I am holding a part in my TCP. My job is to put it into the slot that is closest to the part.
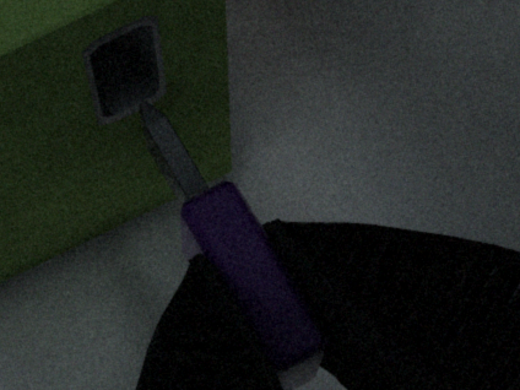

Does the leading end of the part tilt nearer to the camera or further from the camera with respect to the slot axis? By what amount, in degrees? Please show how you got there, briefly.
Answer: If it were straight, the part would be seen about 68° from end-on
It's seen about 73° from end-on
Its rear end leans 73 - 68 = 5° further from the camera, so its leading end points nearer to the camera
=> nearer, 5°

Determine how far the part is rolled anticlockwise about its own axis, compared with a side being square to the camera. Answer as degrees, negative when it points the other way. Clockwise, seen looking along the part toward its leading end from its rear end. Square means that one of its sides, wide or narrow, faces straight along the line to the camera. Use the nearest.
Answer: -8

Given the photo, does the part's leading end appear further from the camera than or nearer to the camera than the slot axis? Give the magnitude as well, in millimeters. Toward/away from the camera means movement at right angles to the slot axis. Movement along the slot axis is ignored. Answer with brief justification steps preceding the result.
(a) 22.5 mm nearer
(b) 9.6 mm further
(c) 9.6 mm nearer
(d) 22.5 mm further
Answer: Leading end at (143, 109), slot at (126, 73)
Gap along the axis ≈ 2.3 mm
Pushed straight in, it lands at (136, 97)
Its miss has a component of 25.7 px further from the camera
Scale that way ≈ 2.67 px/mm
Offset = 25.7 / 2.67 = 9.6 mm
=> b

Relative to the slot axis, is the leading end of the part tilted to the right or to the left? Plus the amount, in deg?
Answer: left, 2°

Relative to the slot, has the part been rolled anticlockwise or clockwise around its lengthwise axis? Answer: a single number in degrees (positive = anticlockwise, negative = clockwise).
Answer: 1
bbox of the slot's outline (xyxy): [88, 20, 160, 120]
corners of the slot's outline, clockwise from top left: (88, 51), (151, 20), (160, 92), (103, 120)
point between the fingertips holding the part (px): (262, 311)
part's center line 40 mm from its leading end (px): (282, 344)
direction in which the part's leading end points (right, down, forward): [-0.45, -0.83, 0.34]
